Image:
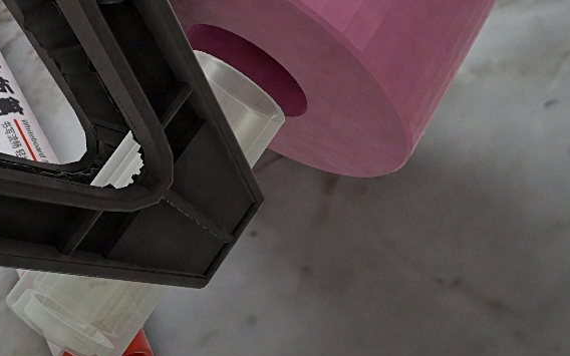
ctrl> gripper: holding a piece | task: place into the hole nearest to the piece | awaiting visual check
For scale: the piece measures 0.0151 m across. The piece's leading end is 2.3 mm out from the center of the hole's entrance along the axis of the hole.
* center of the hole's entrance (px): [245, 72]
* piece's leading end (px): [237, 86]
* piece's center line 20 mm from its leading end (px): [142, 216]
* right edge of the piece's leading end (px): [284, 120]
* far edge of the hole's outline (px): [231, 92]
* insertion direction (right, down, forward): [0.50, -0.78, 0.37]
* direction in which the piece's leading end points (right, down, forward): [0.55, -0.80, 0.25]
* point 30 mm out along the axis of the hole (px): [107, 272]
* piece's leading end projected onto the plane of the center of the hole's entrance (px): [246, 72]
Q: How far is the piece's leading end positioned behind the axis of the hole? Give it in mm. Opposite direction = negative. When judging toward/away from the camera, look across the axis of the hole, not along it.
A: -0.3
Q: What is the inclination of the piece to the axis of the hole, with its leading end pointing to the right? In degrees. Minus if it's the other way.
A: 1.3
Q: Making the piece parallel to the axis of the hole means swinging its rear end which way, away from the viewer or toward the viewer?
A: toward
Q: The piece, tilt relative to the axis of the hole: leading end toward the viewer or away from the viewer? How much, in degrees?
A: toward, 7.3°
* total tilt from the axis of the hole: 7.5°
